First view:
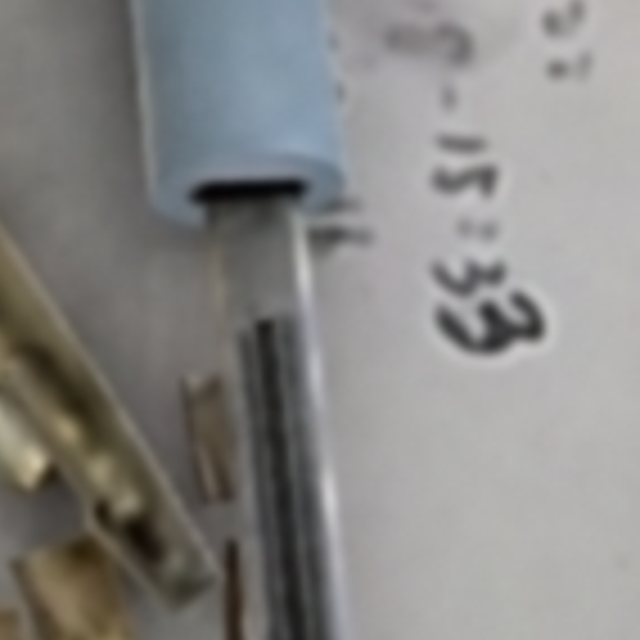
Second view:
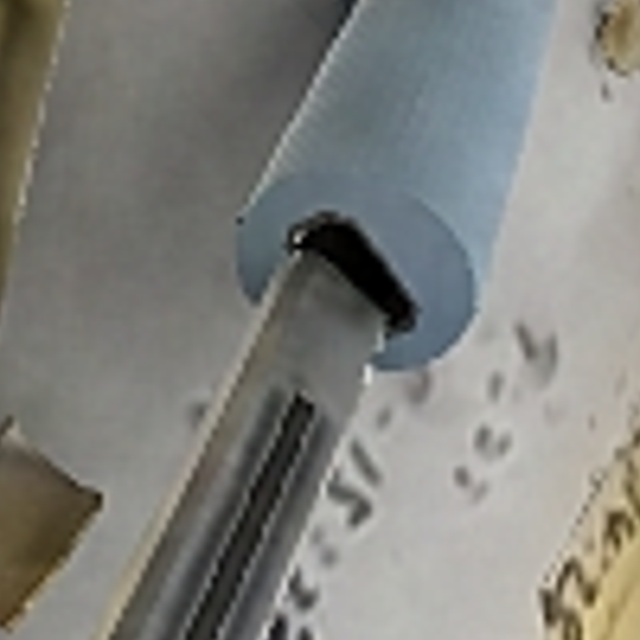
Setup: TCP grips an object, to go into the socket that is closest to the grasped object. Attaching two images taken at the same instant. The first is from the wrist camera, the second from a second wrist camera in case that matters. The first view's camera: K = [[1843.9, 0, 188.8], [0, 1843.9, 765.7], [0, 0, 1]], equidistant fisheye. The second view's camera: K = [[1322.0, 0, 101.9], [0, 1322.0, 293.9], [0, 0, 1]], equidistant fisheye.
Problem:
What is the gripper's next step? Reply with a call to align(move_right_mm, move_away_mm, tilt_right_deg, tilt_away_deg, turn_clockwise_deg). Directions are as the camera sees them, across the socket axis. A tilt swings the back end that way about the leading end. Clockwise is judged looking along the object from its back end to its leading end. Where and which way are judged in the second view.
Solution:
align(0.9, -2.0, 0, -1, 11)
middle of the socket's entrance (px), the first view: [249, 191]
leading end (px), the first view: [252, 208]
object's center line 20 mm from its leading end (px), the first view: [272, 390]
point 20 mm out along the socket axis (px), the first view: [268, 374]
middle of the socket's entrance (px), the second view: [353, 278]
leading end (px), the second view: [333, 298]
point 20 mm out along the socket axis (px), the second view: [278, 456]
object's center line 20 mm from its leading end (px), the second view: [253, 480]
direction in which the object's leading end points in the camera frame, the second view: [0.40, -0.63, 0.67]
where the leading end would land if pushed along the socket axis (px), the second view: [336, 291]
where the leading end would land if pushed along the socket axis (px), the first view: [251, 199]
